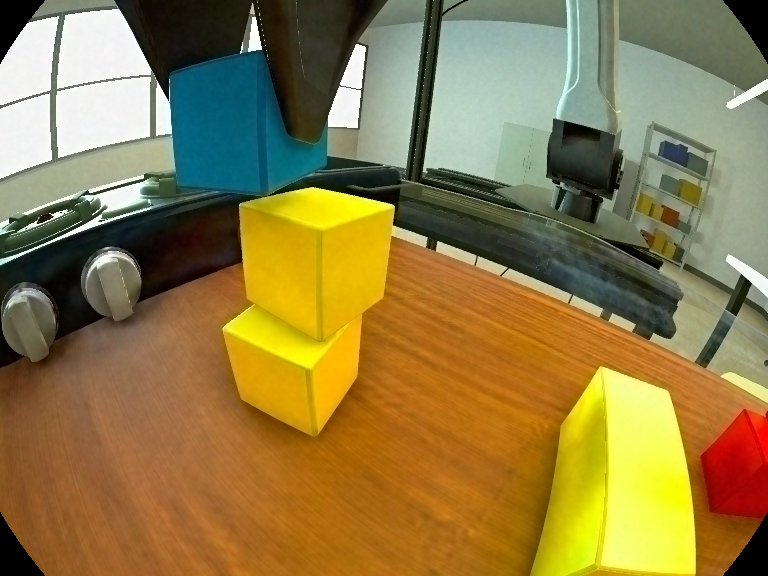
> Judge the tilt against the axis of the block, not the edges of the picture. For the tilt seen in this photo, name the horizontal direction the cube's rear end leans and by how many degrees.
Left, 2.9°
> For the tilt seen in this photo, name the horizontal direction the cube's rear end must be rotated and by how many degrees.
Right, 2.9°
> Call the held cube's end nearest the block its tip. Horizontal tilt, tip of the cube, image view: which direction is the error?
Right
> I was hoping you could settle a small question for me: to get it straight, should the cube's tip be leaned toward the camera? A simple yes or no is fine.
Yes
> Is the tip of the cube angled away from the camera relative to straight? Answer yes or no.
yes
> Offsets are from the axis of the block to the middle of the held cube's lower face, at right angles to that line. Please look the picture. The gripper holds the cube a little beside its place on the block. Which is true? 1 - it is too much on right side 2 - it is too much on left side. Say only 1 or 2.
2
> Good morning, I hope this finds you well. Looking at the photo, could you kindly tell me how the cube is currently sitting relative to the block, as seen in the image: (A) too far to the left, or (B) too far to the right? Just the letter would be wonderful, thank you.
A
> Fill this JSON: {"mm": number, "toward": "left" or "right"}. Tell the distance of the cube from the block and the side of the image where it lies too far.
{"mm": 16.5, "toward": "left"}
